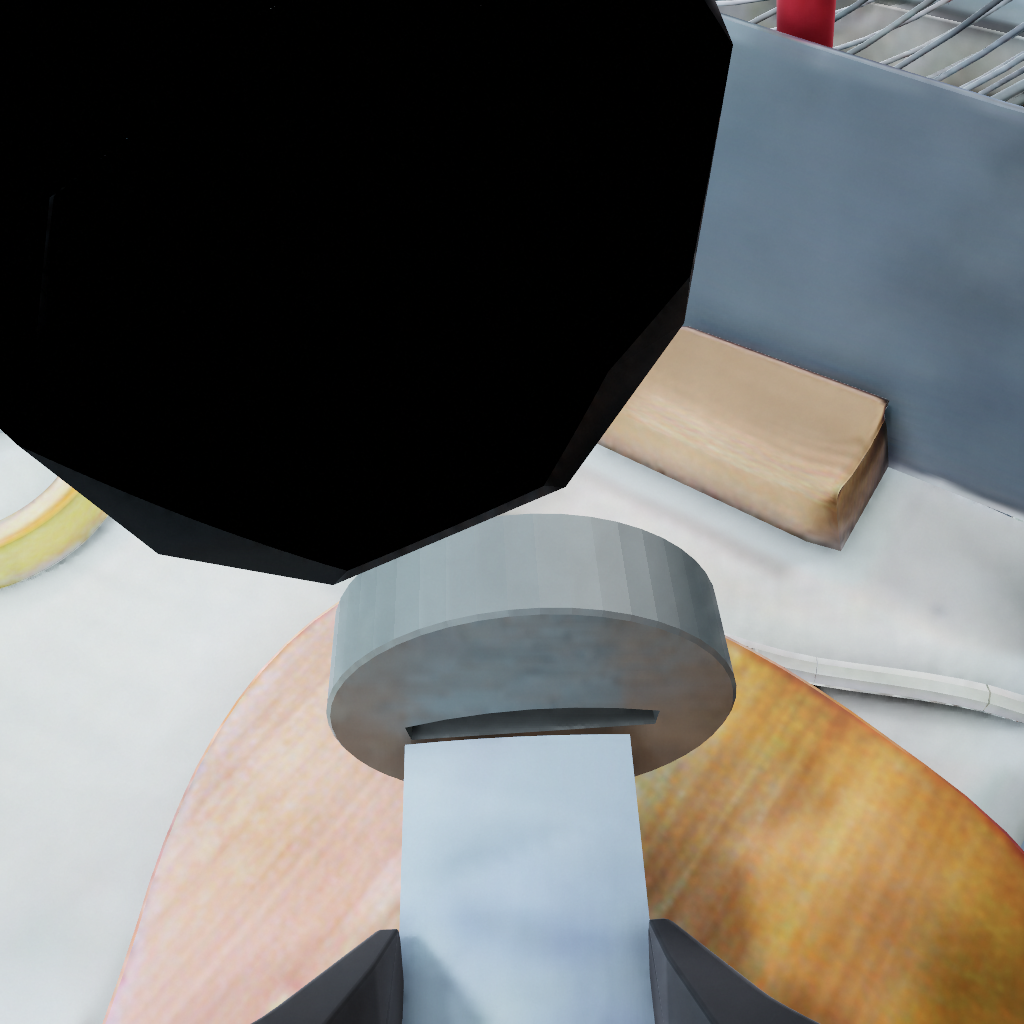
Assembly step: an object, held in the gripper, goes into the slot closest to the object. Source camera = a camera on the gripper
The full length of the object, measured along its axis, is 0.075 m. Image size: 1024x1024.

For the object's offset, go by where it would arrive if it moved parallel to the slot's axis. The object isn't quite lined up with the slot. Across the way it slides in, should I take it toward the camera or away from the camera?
toward
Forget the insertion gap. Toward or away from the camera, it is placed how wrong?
Too far away from the camera
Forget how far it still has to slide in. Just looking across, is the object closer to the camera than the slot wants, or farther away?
farther away
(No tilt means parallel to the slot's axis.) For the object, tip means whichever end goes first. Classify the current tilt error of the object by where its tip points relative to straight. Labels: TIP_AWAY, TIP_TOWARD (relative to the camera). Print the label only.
TIP_TOWARD
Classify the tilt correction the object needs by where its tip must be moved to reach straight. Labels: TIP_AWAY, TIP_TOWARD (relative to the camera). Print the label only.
TIP_AWAY
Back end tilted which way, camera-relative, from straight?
Away from the camera.
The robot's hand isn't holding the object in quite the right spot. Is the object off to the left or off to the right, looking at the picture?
It's off to the left.
